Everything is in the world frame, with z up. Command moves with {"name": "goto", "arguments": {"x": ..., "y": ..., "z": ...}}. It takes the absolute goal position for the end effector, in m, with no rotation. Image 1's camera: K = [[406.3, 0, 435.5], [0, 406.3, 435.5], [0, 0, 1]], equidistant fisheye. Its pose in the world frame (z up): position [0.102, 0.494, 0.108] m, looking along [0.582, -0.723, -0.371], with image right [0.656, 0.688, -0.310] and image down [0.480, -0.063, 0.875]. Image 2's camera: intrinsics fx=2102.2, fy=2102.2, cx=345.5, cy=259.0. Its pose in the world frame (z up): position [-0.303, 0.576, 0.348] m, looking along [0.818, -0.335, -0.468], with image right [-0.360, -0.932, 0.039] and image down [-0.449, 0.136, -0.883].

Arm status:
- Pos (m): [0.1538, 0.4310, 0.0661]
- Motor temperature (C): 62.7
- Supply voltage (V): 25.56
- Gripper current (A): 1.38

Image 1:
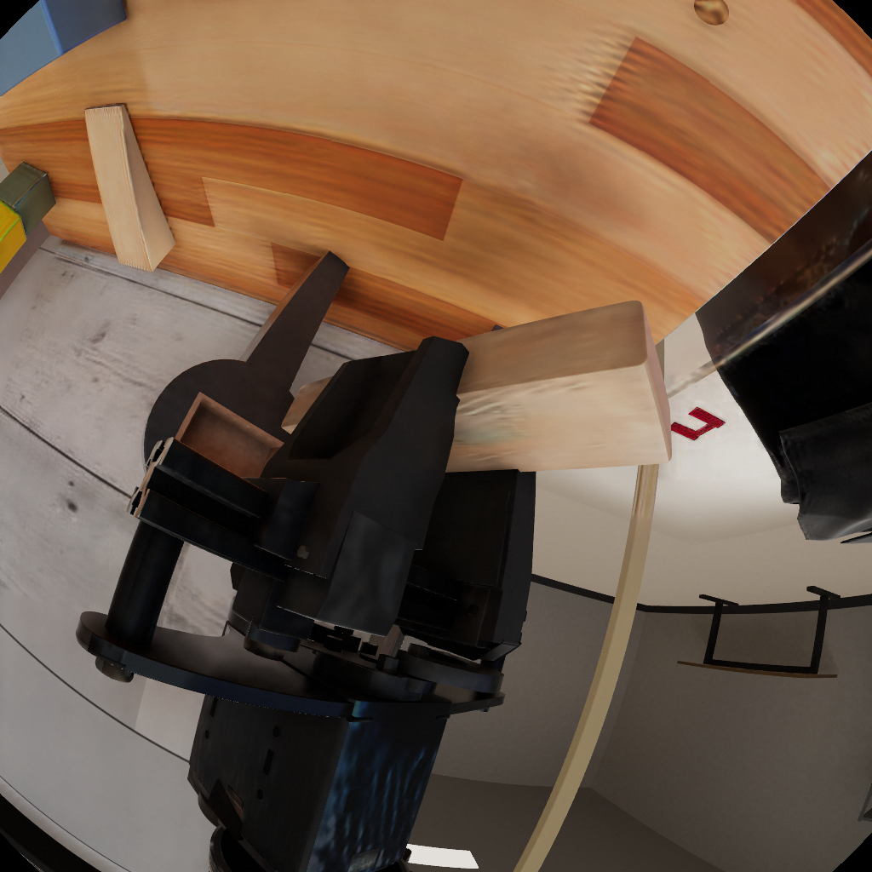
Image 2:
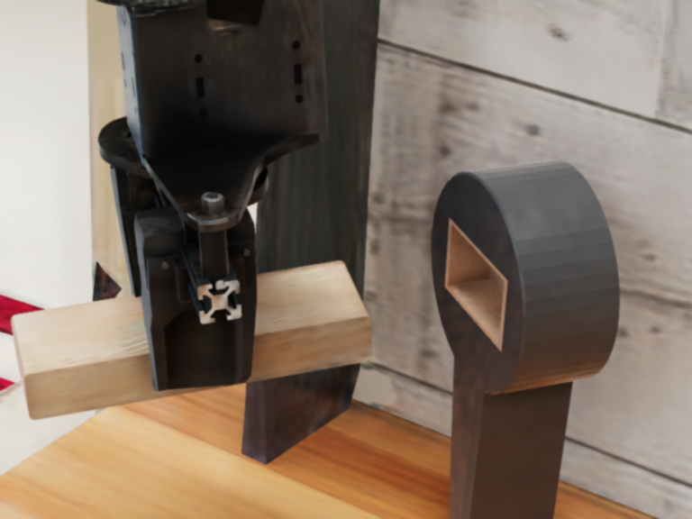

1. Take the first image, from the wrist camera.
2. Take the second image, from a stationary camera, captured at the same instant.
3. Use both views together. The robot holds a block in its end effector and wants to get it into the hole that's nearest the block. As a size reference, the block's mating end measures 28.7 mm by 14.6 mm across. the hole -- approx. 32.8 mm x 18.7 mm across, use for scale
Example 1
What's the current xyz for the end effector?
[0.1538, 0.4310, 0.0661]

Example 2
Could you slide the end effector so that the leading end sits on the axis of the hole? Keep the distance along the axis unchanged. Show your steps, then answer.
Now at [0.1538, 0.4310, 0.0661]
Move by [-0.0181, 0.0000, 0.0133]
x: 0.1538 - 0.0181 = 0.1357
y: 0.4310 + 0.0000 = 0.4310
z: 0.0661 + 0.0133 = 0.0794
Answer: {"name": "goto", "arguments": {"x": 0.1357, "y": 0.4310, "z": 0.0794}}
